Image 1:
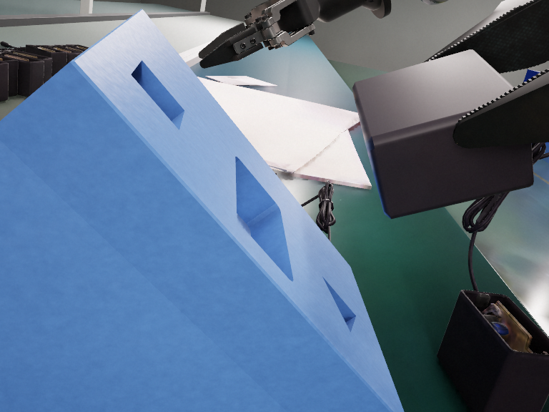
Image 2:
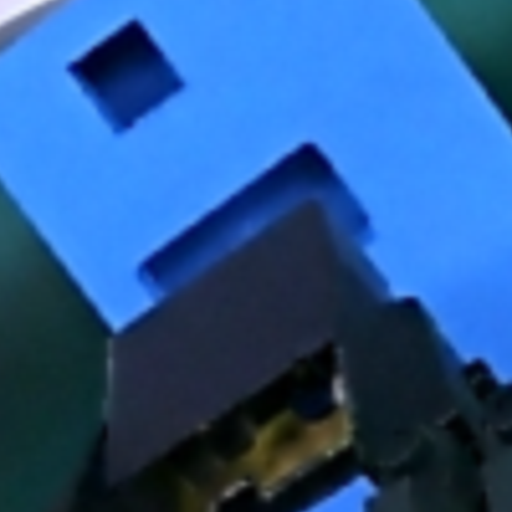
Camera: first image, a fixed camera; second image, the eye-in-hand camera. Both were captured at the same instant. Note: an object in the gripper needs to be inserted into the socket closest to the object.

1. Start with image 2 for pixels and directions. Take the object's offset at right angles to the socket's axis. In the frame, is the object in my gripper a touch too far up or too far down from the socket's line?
down

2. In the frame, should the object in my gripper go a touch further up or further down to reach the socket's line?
up

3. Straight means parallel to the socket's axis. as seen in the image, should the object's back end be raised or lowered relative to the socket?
it should be raised.

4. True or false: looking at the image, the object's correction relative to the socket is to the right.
True

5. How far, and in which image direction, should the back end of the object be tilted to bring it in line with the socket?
5° to the left

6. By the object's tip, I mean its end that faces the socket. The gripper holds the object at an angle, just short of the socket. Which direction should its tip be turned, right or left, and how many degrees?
Right, 5 degrees
